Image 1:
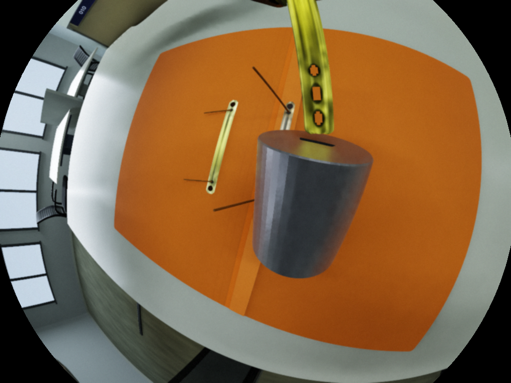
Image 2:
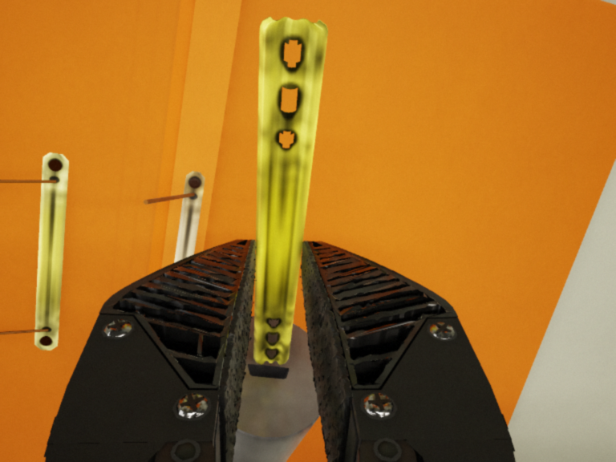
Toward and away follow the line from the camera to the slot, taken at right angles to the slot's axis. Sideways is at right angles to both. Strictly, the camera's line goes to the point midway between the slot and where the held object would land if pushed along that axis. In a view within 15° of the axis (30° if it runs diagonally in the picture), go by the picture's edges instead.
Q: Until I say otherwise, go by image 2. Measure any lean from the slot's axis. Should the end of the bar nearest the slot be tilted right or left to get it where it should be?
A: left
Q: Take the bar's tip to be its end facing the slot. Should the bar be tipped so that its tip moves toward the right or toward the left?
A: Its tip should move toward the left.
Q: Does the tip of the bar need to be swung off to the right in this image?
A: No.
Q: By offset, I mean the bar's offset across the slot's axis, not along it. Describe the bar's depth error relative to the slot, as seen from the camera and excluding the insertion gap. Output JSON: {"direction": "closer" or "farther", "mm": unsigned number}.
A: {"direction": "farther", "mm": 2.0}
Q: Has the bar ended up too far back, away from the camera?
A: Yes
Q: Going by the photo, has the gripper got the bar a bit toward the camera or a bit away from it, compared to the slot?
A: A bit away from the camera, 2.0 mm.
